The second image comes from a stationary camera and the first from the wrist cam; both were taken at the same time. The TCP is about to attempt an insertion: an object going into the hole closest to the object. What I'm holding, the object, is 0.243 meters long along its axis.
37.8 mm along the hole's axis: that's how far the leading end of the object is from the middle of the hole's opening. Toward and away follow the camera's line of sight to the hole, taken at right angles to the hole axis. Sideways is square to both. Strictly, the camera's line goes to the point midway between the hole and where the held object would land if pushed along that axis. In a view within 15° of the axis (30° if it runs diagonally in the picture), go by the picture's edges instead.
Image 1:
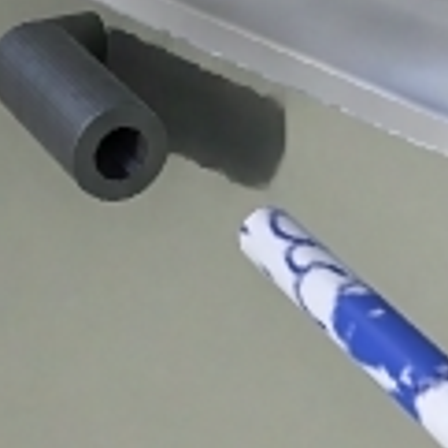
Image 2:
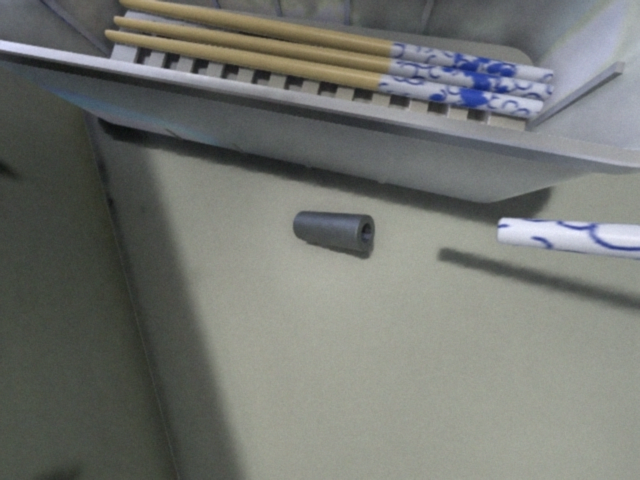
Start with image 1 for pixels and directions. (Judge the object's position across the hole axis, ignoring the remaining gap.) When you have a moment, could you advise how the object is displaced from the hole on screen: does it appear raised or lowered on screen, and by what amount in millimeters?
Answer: Raised, 5 mm
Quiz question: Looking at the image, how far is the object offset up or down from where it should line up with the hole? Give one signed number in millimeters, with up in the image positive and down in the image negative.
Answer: +5 mm
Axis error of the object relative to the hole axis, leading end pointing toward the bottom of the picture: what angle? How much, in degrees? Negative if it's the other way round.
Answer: 0
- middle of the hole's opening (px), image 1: (121, 153)
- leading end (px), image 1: (263, 230)
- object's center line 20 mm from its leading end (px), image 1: (341, 303)
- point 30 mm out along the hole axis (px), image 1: (213, 245)
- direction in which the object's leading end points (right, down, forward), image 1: [-0.47, -0.34, 0.81]
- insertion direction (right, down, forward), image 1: [-0.47, -0.34, 0.82]
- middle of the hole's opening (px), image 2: (366, 233)
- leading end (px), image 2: (496, 230)
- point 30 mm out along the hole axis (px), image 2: (458, 244)
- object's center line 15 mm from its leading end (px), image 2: (582, 237)
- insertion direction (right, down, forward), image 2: [-0.75, -0.13, 0.65]
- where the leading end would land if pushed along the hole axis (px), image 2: (371, 220)
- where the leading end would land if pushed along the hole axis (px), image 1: (140, 116)
